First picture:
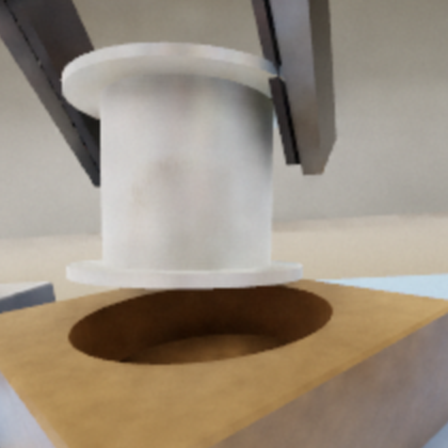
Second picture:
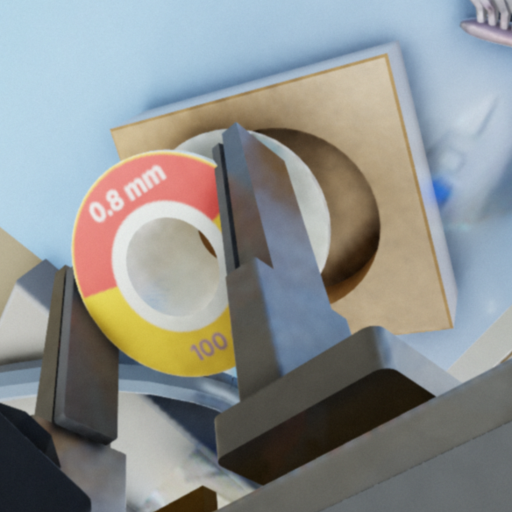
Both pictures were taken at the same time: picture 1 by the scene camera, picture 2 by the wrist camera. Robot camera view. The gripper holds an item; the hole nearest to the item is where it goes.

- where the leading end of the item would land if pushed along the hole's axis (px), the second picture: (242, 218)
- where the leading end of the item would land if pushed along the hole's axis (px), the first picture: (191, 300)
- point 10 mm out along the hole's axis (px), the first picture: (200, 263)
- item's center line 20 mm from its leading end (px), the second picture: (204, 246)
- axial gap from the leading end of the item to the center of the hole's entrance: 6.2 mm
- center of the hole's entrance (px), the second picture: (280, 223)

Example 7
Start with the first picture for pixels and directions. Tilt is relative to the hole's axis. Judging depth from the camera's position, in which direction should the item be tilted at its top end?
Toward the camera's position

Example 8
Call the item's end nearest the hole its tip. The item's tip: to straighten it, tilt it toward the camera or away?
Away, by 5°.
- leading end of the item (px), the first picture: (189, 274)
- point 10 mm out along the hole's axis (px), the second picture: (270, 237)

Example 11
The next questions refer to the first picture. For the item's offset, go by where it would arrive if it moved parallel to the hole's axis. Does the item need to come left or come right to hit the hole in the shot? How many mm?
Right, 2.4 mm

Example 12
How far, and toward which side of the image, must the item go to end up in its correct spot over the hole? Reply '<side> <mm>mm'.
right 2.4mm
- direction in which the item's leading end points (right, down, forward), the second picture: [0.40, -0.24, 0.88]

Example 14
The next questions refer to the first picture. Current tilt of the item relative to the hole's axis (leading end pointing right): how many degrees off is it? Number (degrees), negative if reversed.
-5

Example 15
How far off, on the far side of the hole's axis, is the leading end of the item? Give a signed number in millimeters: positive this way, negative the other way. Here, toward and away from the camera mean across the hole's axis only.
+10.2

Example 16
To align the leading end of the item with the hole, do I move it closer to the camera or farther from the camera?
closer
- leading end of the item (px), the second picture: (234, 226)
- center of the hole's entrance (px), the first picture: (204, 312)

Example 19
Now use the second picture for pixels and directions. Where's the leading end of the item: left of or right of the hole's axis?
left

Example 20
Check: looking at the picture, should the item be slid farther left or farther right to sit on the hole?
Farther right

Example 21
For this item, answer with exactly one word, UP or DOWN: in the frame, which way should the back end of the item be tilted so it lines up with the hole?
DOWN
